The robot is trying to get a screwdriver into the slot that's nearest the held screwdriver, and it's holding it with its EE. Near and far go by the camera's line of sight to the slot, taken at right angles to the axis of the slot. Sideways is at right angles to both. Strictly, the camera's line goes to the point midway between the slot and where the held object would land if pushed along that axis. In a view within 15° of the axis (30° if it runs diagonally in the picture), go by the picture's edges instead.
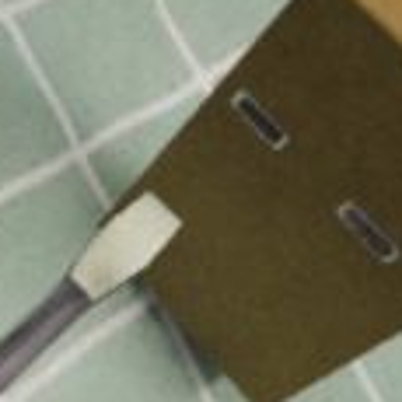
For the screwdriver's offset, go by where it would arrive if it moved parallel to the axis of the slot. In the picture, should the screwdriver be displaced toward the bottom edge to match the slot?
No
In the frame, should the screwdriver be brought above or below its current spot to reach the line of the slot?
Above
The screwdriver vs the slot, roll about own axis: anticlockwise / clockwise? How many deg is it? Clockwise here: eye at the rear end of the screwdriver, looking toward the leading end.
2 degrees anticlockwise
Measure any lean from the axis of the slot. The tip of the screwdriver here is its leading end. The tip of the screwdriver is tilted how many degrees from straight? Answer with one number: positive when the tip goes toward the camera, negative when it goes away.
-6°
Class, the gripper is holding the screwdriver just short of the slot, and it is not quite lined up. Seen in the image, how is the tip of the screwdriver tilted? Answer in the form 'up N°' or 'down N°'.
up 4°
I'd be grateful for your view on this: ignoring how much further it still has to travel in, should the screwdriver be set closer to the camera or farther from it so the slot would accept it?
farther
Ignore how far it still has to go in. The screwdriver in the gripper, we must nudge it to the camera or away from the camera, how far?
Away from the camera, 3.2 mm.
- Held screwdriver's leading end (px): (164, 208)
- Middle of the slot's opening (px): (259, 120)
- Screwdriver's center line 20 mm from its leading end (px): (97, 272)
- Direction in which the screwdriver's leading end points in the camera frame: [0.64, -0.40, 0.66]
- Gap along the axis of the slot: 33.2 mm
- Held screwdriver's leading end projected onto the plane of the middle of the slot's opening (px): (275, 120)
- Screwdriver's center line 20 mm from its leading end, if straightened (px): (85, 270)
